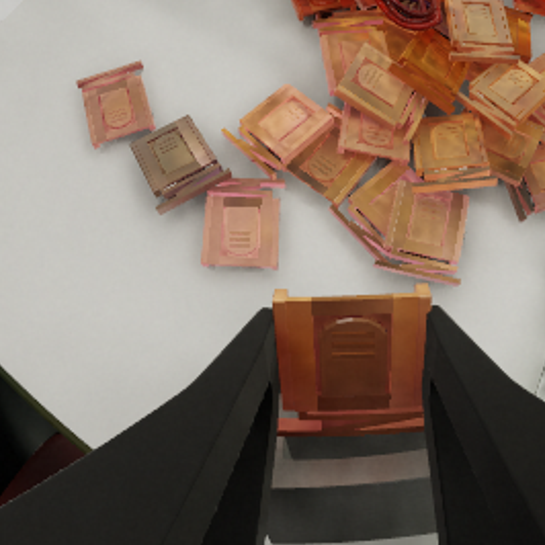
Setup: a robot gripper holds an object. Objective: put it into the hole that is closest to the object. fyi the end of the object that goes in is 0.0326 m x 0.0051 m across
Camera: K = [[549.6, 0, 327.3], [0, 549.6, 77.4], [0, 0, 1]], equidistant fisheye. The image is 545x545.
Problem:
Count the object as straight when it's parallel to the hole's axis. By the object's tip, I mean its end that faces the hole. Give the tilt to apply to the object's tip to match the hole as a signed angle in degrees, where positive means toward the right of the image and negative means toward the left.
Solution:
+6°

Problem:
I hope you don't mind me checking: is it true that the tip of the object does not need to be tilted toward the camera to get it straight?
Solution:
Yes

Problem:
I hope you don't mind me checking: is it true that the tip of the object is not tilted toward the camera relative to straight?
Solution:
No

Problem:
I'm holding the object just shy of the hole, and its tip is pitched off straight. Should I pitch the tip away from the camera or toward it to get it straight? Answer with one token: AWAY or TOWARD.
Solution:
AWAY

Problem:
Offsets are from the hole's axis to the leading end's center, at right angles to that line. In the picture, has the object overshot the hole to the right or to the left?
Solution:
It has overshot to the left.
